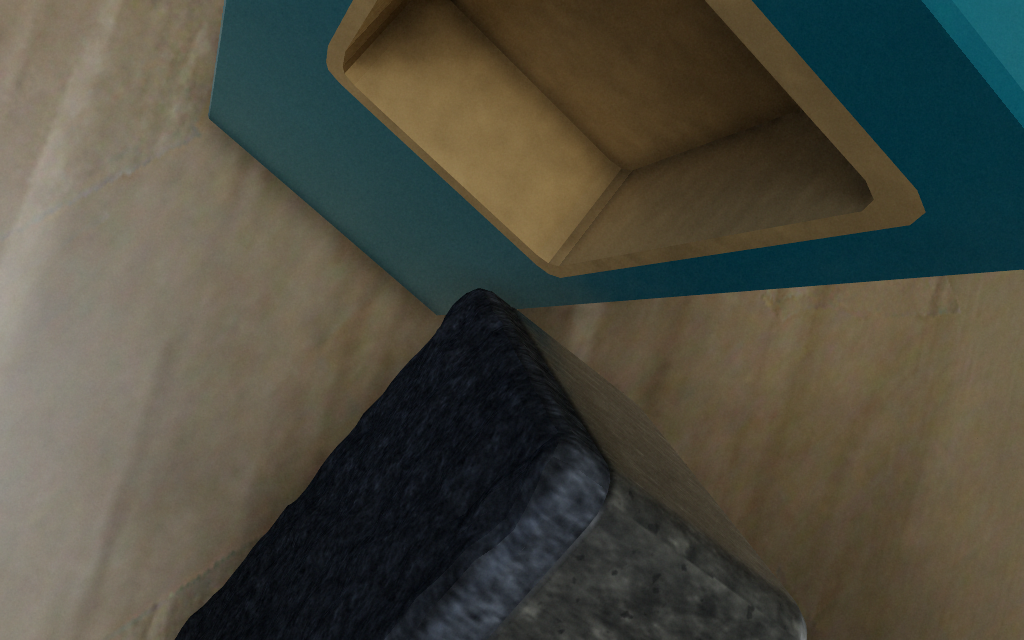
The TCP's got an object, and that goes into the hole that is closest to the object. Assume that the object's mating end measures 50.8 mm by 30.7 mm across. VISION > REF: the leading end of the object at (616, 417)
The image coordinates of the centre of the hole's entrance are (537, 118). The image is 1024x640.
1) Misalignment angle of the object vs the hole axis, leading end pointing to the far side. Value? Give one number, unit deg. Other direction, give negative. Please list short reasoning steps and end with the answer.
If it were straight, the object would be seen about 77° from end-on
It's seen about 97° from end-on
Its back end leans 97 - 77 = 20° to the far side, so its leading end points to the near side
Final answer: -20
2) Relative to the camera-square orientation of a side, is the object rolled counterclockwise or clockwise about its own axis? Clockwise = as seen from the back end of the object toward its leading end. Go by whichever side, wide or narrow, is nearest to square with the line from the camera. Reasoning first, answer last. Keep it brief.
Across its leading end, its midline runs from (510, 336) to (711, 490)
Square to the camera, that would run from (512, 325) to (727, 515)
So it's rolled about 28° clockwise
Final answer: Clockwise
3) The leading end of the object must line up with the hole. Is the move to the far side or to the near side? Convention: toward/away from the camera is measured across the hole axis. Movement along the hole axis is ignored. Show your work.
Leading end at (616, 417), hole at (537, 118)
Gap along the axis ≈ 13.8 mm
Pushed straight in, it lands at (688, 316)
Its miss has a component of 67.3 px to the far side
Scale that way ≈ 4.04 px/mm
Offset = 67.3 / 4.04 = 16.7 mm
Final answer: Near side
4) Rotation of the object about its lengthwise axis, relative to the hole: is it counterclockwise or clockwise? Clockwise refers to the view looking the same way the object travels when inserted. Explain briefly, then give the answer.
Across its leading end, its midline runs from (510, 336) to (711, 490)
Matched to the hole, that would run from (509, 334) to (714, 494)
So it's rolled about 3° clockwise
Final answer: Clockwise
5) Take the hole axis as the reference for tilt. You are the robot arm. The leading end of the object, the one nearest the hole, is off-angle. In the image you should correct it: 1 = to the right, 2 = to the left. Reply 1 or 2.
2
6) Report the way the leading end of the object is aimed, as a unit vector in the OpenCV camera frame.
[0.64, -0.76, -0.12]
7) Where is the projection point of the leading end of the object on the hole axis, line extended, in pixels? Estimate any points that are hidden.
(444, 232)
